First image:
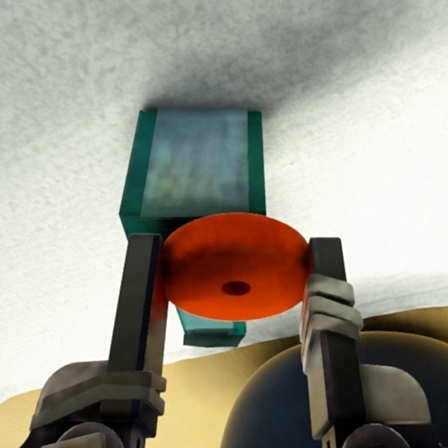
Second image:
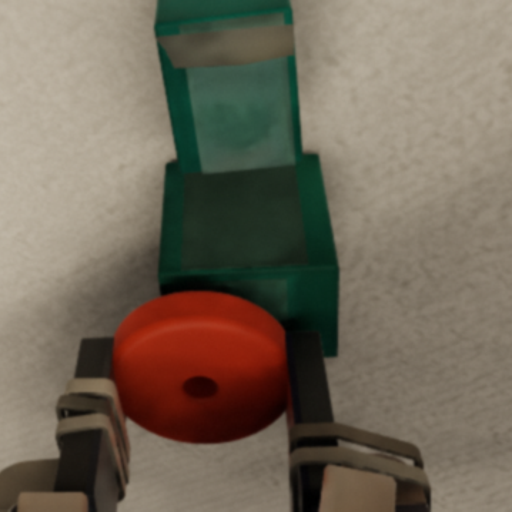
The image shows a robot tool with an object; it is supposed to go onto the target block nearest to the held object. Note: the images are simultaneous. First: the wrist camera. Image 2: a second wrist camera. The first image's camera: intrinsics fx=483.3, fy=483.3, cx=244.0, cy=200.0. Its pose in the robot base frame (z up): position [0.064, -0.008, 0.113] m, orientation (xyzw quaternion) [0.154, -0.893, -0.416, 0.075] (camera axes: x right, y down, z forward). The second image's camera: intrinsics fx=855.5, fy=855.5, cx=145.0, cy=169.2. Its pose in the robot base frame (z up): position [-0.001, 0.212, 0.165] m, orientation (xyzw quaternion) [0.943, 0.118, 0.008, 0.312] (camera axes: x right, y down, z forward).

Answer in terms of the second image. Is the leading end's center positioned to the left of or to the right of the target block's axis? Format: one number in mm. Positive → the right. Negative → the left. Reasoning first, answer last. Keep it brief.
Leading end at [201, 352], target block at [250, 322]
Gap along the axis ≈ 4.5 mm
Pushed straight on, it lands at [201, 335]
Its miss has a component of 49.2 px to the left
Scale that way ≈ 4.95 px/mm
Offset = 49.2 / 4.95 = 9.9 mm
=> -9.9
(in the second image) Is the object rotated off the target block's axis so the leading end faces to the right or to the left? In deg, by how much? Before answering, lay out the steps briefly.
Leading end at [201, 352]
10 mm back along its center line: [200, 392]
If it were straight, that would be at [200, 392]
The difference has a component of 0.6 px to the left
At about 5.24 px/mm, that's 0.6 / 5.24 = 0.1 mm
Its tail end leans asin(0.1 / 10) = 1° that way, so its leading end points to the right
=> Right, 1°
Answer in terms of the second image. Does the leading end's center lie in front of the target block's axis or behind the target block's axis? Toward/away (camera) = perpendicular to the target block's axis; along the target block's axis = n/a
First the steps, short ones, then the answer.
The second image: leading end at [201, 352], target block at [250, 322]
The first image: leading end at [236, 255], target block at [196, 248]
Let g be the gap along the axis, d the offset away from the second image's camera, and s the offset to the right in the second image
s ≈ -10.0 mm
In the second image it looks 5.6 mm out along the axis: 0.72 g + 0.69 d + 0.03 s = 5.6
In the first image it looks 1.2 mm out along the axis: 0.83 g - 0.56 d + 0.04 s = 1.2
Solving: g = 4.5 mm, d = 3.8 mm
=> Behind
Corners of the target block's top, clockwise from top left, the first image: [118, 216], [265, 215], [263, 274], [137, 275]
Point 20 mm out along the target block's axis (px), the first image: [191, 320]
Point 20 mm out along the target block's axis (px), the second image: [254, 402]
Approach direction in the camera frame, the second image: [0.06, -0.59, 0.81]
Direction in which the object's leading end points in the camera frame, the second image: [0.07, -0.58, 0.81]
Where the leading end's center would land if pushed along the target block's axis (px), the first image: [236, 240]
